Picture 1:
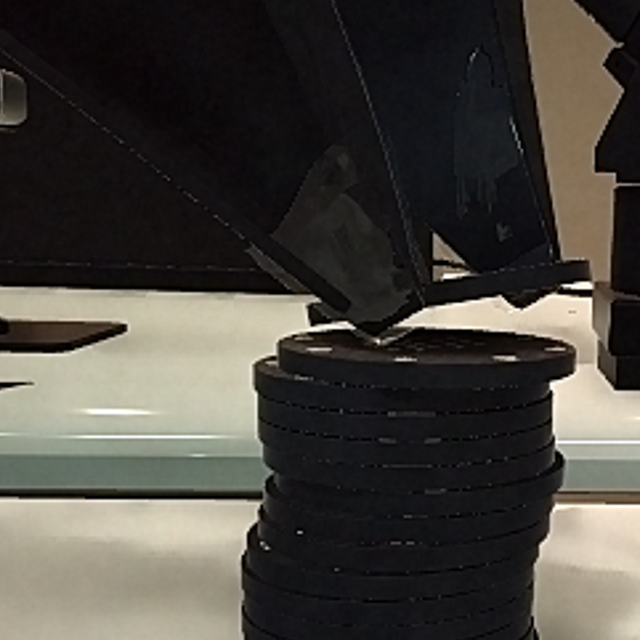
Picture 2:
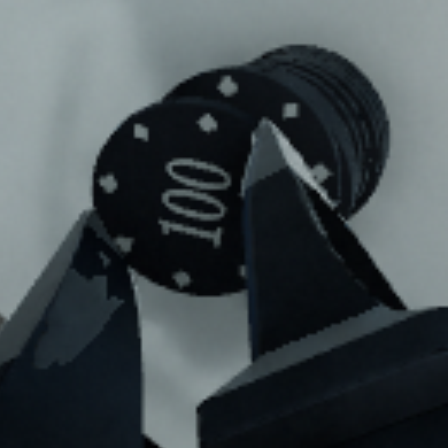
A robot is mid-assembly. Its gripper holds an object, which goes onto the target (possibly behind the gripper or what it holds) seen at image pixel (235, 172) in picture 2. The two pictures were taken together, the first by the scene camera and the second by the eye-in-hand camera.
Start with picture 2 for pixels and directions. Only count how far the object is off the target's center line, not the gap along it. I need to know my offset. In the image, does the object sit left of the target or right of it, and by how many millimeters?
Left of it, 5.5 mm
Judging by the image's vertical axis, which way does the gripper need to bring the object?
Up
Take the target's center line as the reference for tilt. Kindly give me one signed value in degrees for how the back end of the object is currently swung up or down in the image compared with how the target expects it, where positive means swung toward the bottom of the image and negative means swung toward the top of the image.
+10°
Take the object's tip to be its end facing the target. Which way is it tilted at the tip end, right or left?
left
